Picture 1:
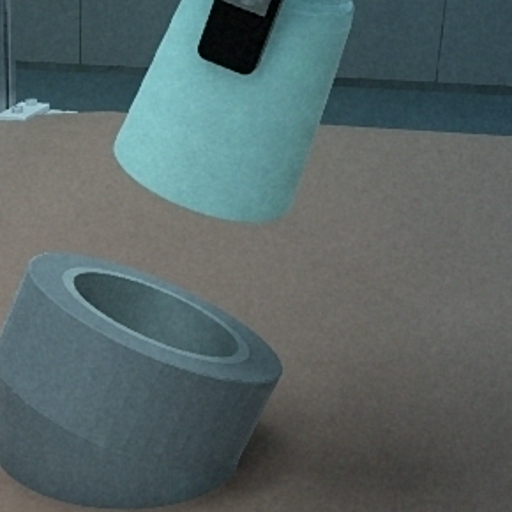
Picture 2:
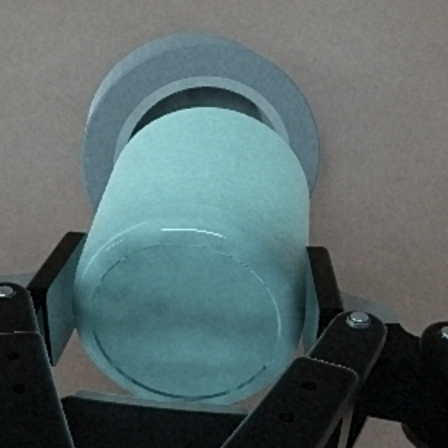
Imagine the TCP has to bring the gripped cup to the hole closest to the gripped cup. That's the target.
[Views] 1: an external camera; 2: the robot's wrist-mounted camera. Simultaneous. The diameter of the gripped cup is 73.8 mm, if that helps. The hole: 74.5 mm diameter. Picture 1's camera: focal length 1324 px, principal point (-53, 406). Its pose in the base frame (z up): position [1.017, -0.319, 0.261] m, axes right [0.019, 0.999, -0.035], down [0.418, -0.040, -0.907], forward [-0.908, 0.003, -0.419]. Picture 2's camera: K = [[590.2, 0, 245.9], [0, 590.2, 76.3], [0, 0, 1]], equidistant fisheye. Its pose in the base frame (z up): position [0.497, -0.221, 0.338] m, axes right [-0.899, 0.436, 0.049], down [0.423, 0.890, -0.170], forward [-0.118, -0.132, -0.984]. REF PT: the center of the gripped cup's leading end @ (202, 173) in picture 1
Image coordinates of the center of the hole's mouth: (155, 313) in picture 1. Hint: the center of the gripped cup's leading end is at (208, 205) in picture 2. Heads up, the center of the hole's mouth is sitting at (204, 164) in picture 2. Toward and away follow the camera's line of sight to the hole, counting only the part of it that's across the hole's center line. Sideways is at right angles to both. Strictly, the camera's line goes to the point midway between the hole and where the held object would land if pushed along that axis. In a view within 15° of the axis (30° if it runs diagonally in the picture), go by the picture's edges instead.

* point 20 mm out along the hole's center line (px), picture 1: (175, 270)
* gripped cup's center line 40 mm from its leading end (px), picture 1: (239, 80)
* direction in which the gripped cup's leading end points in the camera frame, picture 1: [-0.24, 0.78, 0.57]
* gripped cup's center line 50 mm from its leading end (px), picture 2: (195, 269)
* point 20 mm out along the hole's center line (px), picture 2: (210, 179)
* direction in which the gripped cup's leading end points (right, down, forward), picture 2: [0.01, -0.17, 0.99]
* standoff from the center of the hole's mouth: 61.6 mm
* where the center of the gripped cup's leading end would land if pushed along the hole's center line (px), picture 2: (188, 154)
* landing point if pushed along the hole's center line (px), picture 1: (140, 311)
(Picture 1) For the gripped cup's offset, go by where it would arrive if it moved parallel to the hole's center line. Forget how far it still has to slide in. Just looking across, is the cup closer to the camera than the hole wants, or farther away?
closer
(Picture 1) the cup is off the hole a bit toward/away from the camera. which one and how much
toward, 6.6 mm
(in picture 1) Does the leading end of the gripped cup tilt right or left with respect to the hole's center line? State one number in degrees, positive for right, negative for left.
2.4
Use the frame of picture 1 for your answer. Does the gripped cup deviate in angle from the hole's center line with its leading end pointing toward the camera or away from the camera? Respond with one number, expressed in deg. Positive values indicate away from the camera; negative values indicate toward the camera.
12.7
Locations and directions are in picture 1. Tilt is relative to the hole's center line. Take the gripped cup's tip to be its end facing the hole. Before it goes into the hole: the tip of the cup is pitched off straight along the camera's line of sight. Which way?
Away from the lens
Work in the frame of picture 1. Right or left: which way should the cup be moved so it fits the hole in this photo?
right
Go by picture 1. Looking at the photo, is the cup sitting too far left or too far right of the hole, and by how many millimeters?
Too far left, 6.2 mm
